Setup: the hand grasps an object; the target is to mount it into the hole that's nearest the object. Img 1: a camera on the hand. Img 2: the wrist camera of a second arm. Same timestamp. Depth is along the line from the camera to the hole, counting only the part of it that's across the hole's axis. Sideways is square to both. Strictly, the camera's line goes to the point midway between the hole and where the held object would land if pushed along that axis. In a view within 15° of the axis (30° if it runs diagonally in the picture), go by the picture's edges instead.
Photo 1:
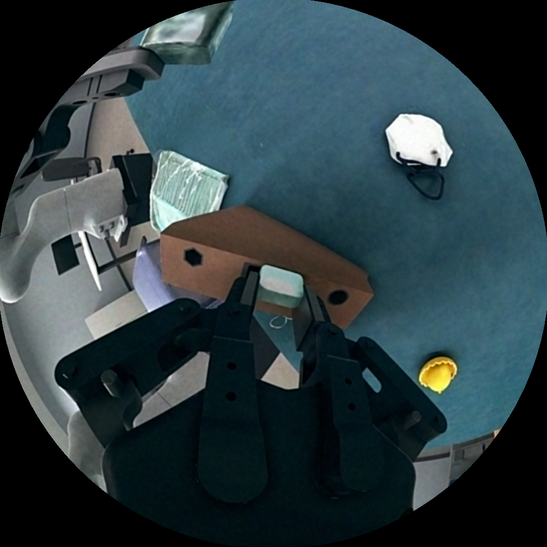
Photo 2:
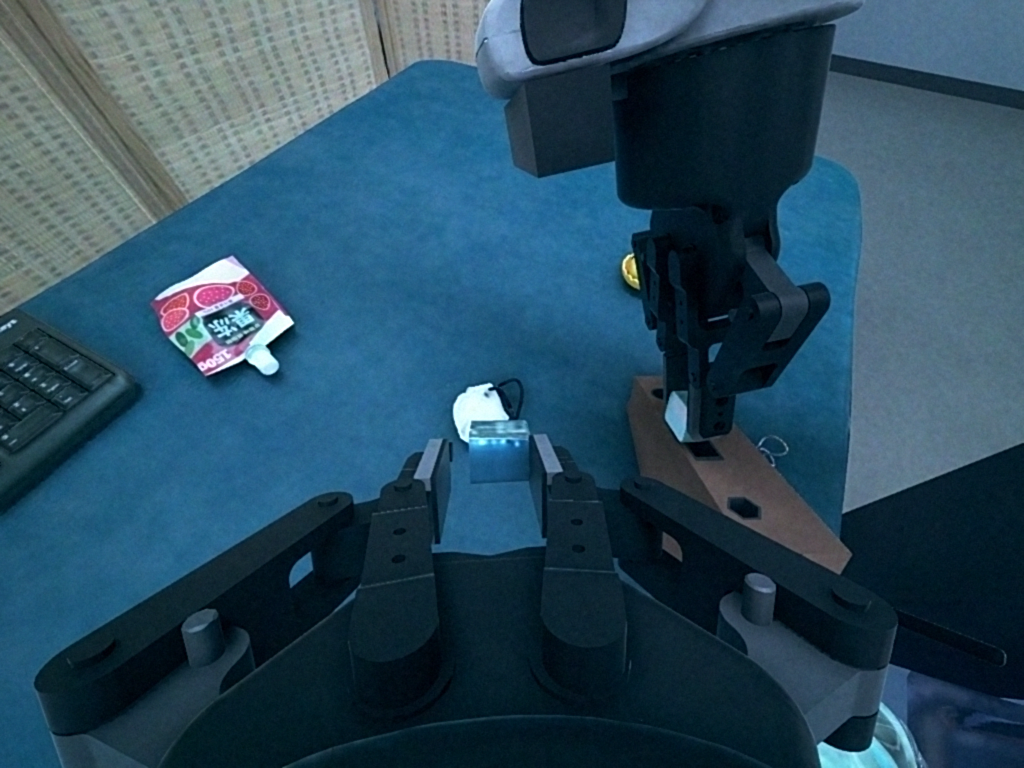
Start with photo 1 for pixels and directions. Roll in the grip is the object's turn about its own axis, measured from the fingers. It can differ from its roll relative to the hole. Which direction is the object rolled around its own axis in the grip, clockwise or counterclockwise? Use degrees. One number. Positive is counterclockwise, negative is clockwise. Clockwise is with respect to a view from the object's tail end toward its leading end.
-1

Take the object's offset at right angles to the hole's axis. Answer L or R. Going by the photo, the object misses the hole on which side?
R

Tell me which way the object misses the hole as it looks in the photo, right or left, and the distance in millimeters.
Right, 7.5 millimeters

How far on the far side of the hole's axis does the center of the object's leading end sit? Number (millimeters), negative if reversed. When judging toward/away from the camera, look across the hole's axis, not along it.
-6.3

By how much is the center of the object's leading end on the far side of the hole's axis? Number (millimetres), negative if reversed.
-6.3

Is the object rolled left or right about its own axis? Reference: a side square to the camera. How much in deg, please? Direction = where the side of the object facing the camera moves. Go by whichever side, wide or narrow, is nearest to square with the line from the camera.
14 deg right
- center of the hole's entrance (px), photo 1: (268, 279)
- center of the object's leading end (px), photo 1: (280, 275)
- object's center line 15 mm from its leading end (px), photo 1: (279, 290)
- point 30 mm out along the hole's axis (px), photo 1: (265, 312)
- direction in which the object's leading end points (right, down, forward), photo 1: [0.07, -0.57, 0.82]
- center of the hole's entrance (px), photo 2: (695, 439)
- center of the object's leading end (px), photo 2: (680, 429)
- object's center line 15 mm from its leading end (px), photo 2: (685, 409)
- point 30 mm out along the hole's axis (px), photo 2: (707, 397)
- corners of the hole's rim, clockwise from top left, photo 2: (674, 425), (695, 424), (719, 456), (695, 456)
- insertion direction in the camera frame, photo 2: [0.00, 0.87, 0.49]
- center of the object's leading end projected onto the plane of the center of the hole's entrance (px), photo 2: (678, 434)
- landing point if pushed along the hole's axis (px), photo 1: (280, 272)

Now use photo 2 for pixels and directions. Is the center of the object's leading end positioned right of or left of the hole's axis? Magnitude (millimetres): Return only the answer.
9.8 mm left

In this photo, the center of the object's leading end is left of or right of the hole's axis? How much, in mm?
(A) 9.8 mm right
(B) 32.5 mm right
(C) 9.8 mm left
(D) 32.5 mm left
C
